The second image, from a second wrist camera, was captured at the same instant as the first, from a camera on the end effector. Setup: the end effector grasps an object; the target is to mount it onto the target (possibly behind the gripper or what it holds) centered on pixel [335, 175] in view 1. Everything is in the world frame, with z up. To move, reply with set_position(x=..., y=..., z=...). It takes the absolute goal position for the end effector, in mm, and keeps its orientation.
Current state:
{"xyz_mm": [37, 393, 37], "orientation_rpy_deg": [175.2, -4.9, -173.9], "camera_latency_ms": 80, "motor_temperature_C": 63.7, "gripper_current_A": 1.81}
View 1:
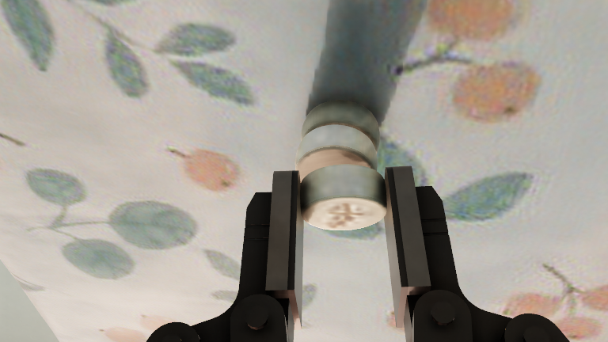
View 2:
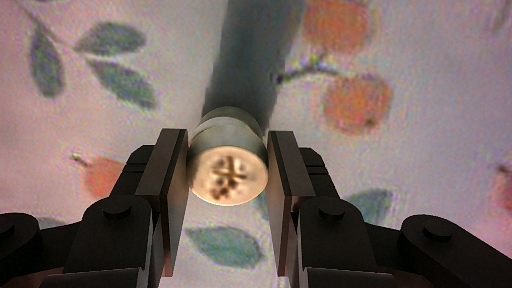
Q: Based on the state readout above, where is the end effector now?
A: [37, 393, 37]
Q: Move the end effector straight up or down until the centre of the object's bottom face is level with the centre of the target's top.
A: set_position(x=37, y=393, z=30)
